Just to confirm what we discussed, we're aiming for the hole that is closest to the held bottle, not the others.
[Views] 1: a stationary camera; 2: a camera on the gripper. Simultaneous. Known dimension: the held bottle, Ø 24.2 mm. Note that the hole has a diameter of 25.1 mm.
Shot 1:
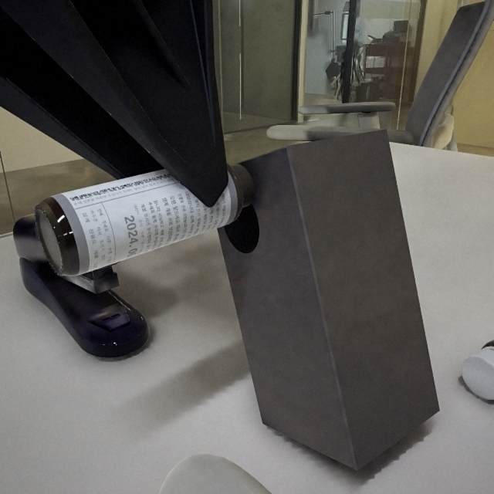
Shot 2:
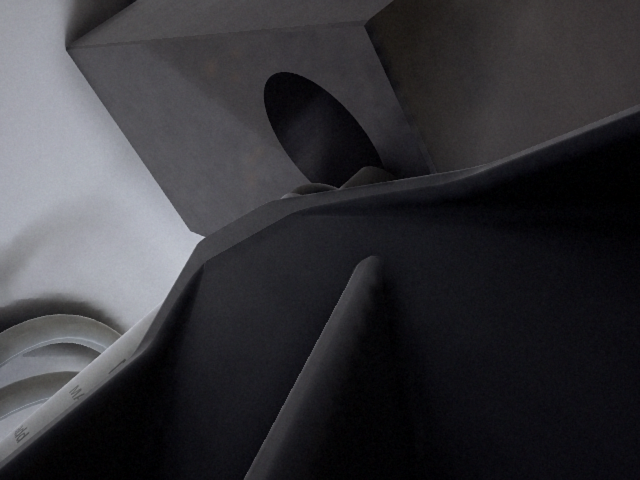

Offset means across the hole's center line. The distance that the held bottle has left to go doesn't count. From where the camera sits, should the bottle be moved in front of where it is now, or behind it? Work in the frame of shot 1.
behind
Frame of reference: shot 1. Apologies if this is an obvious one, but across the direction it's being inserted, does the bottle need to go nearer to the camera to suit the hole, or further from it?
further
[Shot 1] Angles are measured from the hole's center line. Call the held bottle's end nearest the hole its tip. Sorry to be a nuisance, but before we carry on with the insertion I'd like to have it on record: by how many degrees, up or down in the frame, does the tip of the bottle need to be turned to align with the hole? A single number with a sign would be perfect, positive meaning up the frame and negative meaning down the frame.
-3°
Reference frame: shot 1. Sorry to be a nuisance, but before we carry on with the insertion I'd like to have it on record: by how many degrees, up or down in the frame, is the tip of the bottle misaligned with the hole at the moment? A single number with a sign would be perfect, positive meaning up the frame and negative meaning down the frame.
+3°
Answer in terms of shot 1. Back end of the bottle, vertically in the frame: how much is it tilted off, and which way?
3°, down
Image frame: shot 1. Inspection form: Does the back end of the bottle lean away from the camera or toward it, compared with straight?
The back end leans 2° toward the camera.
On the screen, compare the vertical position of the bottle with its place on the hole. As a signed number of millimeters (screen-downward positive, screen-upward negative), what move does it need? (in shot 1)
+13.4 mm
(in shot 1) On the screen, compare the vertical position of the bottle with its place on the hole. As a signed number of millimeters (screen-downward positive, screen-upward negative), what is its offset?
-13.4 mm
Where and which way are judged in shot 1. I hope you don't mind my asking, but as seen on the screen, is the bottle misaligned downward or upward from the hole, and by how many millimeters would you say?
Upward, 13.4 mm
